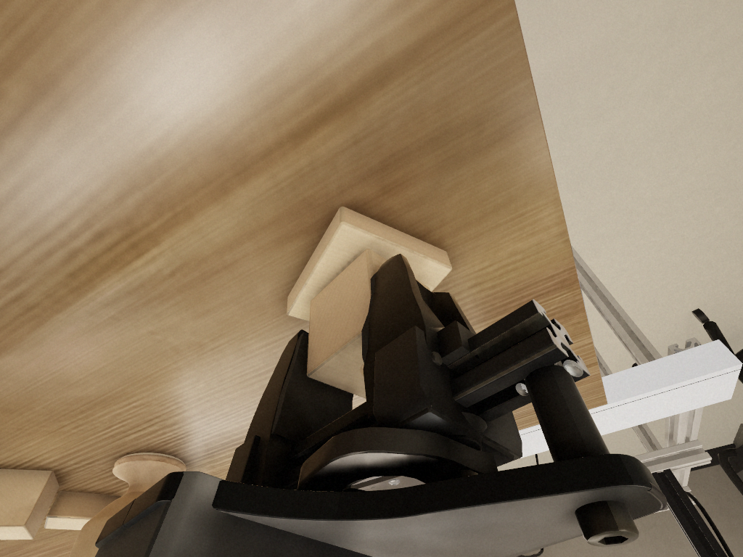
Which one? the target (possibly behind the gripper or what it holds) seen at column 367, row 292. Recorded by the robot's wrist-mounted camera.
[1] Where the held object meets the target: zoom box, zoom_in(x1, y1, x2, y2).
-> zoom_in(260, 80, 610, 430)
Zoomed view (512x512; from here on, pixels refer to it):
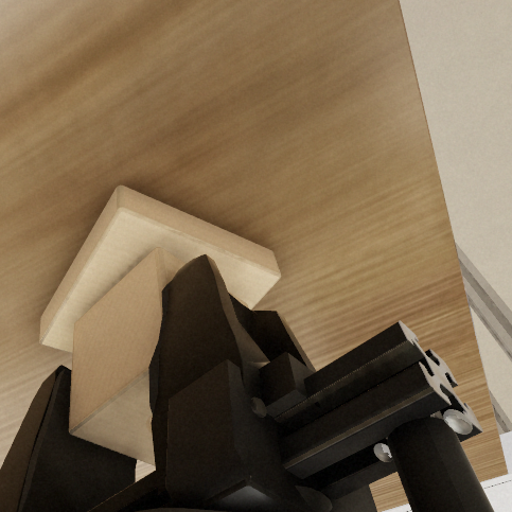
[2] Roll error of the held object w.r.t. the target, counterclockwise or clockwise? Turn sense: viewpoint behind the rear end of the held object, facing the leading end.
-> clockwise
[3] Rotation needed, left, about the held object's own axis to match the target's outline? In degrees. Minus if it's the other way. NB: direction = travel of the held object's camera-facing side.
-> 12
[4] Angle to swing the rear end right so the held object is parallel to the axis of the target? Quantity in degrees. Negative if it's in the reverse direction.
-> 0
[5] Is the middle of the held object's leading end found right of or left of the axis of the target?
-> right
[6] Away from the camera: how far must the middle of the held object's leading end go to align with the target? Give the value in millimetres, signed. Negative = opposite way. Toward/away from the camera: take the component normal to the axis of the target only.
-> 2
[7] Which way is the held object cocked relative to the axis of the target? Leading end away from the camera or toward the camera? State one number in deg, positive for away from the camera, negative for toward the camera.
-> 0
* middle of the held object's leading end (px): (161,314)
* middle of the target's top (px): (156,311)
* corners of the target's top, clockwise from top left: (119,206), (285,275), (182,386), (36,345)
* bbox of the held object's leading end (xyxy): [71, 243, 250, 370]
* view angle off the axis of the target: 46°
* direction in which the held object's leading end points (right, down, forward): [-0.09, -0.68, 0.73]
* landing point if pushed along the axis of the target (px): (159,305)
